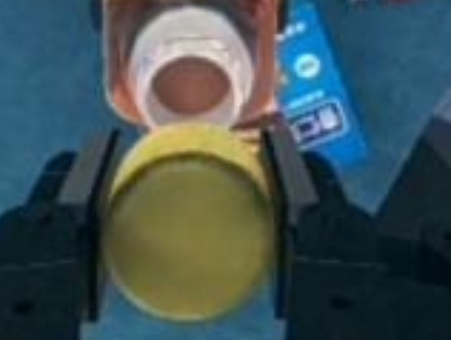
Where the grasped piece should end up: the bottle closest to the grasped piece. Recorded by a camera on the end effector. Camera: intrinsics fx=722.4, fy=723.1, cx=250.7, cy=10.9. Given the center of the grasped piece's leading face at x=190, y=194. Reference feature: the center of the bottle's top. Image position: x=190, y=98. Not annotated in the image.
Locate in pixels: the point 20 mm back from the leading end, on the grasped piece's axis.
x=188, y=238
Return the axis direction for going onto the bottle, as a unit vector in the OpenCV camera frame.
[-0.08, -0.20, 0.98]
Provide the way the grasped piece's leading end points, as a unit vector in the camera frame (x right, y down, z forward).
[-0.07, -0.14, 0.99]
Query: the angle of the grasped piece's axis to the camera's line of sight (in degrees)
22°
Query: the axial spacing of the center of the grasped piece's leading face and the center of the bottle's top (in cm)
3.22 cm
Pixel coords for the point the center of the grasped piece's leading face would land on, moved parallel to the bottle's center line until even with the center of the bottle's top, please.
x=190, y=135
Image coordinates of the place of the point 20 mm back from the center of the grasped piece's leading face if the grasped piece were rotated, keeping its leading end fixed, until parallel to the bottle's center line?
x=189, y=245
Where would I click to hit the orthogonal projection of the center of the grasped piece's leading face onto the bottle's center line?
x=190, y=150
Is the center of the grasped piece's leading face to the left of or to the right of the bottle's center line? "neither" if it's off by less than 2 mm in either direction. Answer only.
neither
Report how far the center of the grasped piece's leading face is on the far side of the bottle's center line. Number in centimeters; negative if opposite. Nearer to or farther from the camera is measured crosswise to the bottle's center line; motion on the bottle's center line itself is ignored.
0.95
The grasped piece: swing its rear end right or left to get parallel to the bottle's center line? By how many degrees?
0°
